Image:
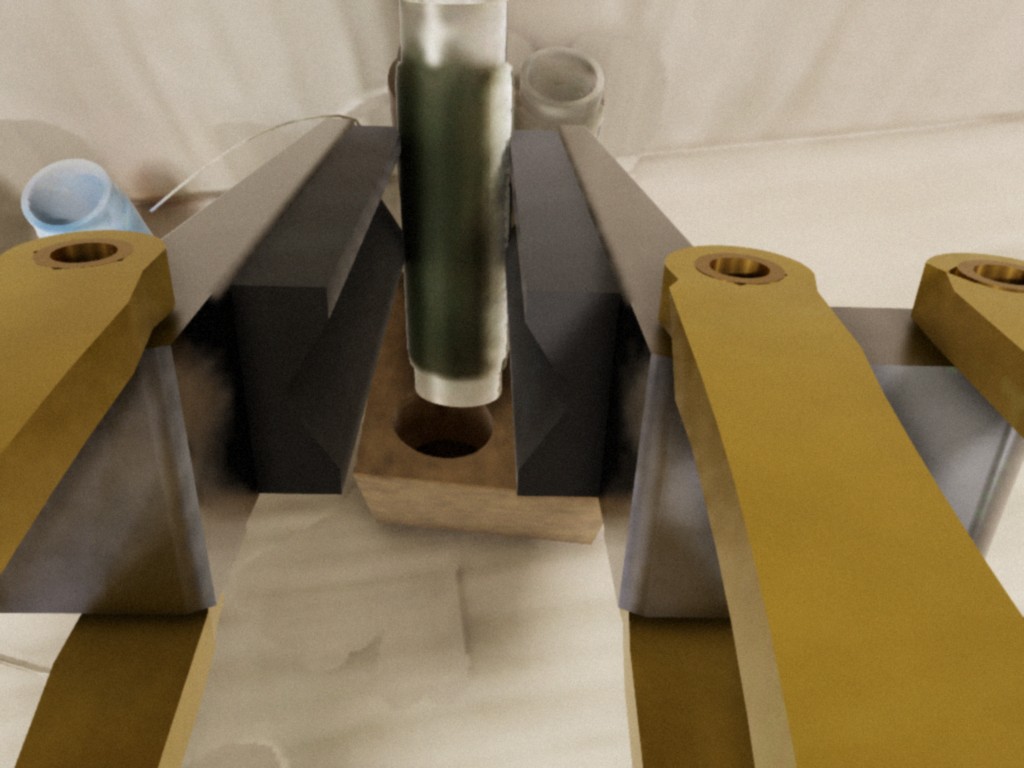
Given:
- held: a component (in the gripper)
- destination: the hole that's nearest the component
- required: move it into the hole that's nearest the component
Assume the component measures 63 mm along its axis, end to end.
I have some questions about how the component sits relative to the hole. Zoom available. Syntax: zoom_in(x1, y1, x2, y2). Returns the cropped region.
zoom_in(150, 80, 710, 640)
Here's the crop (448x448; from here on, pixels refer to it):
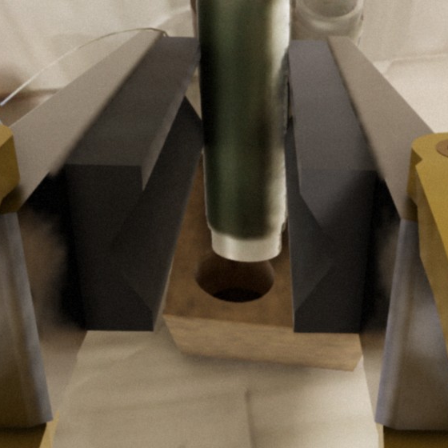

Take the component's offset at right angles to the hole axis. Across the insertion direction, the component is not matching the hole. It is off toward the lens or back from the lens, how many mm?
Back from the lens, 4 mm.

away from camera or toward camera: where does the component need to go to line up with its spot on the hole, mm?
toward camera, 4 mm

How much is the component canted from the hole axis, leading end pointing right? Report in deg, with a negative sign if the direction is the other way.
-4

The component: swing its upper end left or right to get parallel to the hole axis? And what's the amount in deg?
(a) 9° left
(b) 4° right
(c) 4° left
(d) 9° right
c

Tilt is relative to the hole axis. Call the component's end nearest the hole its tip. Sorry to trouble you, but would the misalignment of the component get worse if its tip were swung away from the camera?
No

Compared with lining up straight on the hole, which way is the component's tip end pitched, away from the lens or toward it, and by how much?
Toward the lens, 36°
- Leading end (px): (246, 247)
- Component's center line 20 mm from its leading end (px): (245, 163)
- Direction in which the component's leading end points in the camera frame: [-0.02, 0.86, 0.51]
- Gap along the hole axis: 4 mm
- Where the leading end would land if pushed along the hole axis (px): (247, 255)
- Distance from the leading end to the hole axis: 5 mm
